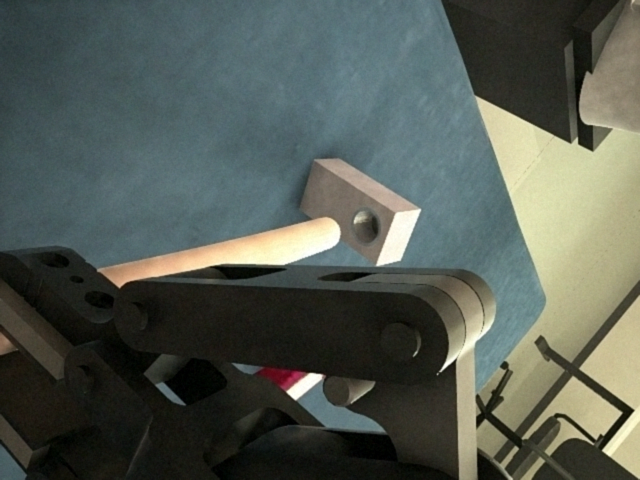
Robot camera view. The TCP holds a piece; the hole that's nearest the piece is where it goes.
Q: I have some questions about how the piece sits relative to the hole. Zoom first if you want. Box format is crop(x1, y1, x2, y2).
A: crop(220, 80, 440, 300)
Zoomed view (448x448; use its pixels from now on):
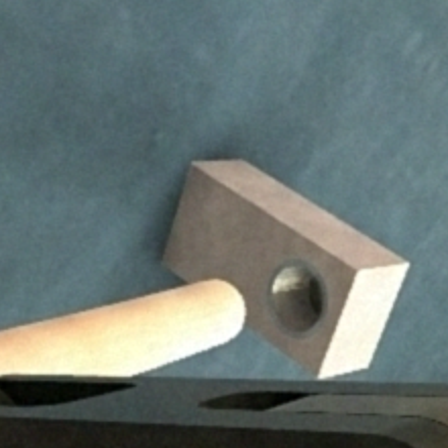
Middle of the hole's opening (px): (296, 299)
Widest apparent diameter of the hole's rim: 67 px
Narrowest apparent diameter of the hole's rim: 50 px
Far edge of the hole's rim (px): (272, 303)
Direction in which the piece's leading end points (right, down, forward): [0.47, -0.13, 0.87]
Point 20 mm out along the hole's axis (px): (243, 308)
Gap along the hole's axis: 32 mm

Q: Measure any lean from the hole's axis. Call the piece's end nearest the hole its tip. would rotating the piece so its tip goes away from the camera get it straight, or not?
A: no

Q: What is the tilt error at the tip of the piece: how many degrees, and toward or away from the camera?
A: 17° away from the camera

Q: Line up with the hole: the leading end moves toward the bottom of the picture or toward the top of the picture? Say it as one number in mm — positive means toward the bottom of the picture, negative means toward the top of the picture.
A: 0

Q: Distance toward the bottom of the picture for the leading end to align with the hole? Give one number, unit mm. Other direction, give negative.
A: 0

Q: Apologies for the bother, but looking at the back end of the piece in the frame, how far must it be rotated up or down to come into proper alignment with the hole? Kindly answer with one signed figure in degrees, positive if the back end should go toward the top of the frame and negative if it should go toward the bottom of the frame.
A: +3°

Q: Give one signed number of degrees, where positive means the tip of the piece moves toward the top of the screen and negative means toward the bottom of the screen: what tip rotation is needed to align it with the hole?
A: -3

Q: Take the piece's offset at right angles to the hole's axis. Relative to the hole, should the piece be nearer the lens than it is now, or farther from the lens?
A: Farther

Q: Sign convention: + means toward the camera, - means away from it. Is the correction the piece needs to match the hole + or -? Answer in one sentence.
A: The correction is -.
